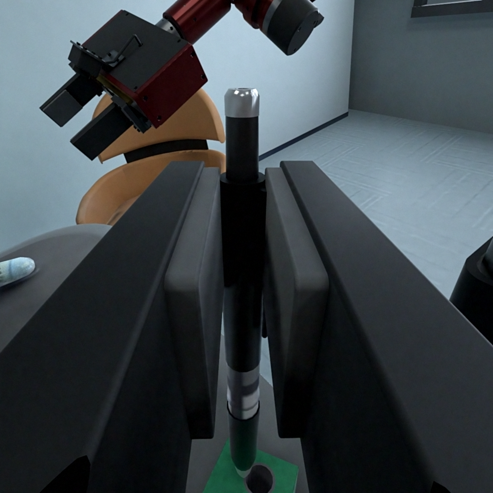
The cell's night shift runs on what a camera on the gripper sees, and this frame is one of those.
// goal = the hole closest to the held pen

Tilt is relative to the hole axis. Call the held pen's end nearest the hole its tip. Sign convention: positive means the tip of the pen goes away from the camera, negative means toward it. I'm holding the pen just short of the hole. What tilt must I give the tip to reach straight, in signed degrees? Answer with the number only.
-8
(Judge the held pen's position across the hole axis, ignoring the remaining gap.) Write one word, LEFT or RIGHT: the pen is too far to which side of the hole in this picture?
LEFT
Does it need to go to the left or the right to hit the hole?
right
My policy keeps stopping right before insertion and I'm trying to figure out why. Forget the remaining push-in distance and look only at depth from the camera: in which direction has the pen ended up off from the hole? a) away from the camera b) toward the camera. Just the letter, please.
b
